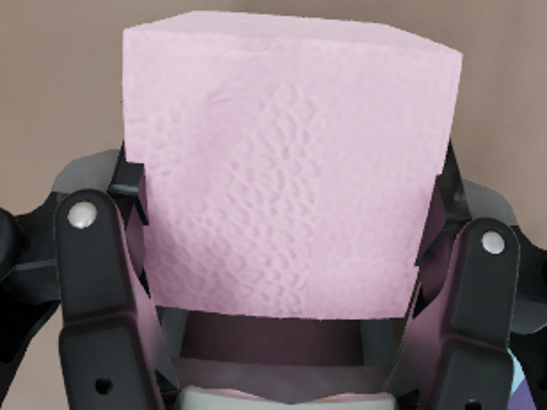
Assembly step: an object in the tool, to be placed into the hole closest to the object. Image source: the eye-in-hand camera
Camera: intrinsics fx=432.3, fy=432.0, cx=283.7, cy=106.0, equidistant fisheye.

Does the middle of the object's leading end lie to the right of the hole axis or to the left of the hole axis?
left

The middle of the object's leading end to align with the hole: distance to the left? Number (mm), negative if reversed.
-2.6

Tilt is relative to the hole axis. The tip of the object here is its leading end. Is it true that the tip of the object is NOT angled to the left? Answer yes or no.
yes

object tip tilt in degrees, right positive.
2

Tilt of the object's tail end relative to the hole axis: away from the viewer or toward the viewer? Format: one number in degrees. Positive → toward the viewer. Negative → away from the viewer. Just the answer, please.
-16

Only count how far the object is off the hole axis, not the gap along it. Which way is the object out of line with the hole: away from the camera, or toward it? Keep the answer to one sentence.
It is out of line away from the camera.

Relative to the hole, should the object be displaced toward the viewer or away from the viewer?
Toward the viewer

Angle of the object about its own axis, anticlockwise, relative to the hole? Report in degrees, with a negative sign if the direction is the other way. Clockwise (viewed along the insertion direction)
0

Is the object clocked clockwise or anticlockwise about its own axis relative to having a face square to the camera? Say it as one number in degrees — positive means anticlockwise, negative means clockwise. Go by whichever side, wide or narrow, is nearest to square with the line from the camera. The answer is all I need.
1

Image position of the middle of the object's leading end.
(274, 244)

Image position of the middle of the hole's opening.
(281, 268)

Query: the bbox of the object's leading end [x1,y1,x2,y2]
[138, 188, 405, 320]

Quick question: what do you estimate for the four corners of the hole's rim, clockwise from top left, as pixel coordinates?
(195, 187), (371, 200), (399, 366), (154, 353)

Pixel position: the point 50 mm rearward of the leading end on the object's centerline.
(287, 66)

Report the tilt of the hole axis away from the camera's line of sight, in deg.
37°

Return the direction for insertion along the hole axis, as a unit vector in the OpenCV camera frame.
[-0.08, 0.85, 0.52]

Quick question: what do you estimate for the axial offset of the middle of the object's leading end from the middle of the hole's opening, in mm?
9.3 mm

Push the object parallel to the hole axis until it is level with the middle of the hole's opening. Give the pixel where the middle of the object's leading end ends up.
(272, 263)

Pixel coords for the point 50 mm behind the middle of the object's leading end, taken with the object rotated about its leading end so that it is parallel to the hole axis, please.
(290, 88)
